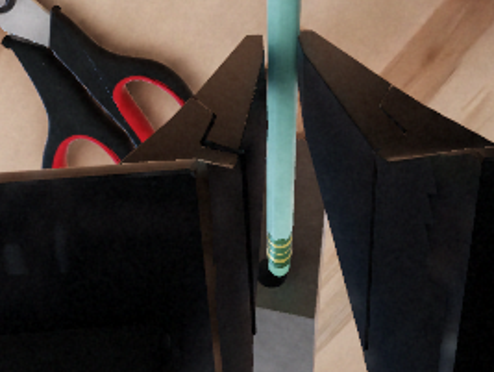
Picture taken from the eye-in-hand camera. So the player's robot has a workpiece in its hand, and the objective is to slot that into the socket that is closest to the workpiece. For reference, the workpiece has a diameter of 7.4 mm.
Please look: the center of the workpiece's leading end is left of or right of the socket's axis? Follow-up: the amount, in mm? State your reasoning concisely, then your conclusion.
Leading end at (279, 266), socket at (271, 272)
Gap along the axis ≈ 2.8 mm
Pushed straight in, it lands at (278, 273)
Its miss has a component of 7.3 px right
Scale that way ≈ 3.21 px/mm
Offset = 7.3 / 3.21 = 2.3 mm
Answer: Right, 2.3 mm
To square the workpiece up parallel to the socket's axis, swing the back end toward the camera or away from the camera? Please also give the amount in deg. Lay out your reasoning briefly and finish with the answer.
Leading end at (279, 266)
50 mm back along its center line: (281, 153)
If it were straight, that would be at (280, 131)
The difference has a component of 19.7 px toward the camera
At about 2.6 px/mm, that's 19.7 / 2.6 = 7.6 mm
Its back end leans asin(7.6 / 50) = 9° that way, so its leading end points away from the camera
Answer: Away, 9°
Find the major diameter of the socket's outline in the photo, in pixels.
32 px
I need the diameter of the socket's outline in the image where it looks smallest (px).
30 px
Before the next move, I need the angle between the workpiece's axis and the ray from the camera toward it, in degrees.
29°
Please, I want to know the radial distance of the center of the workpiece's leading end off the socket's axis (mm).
2.3 mm
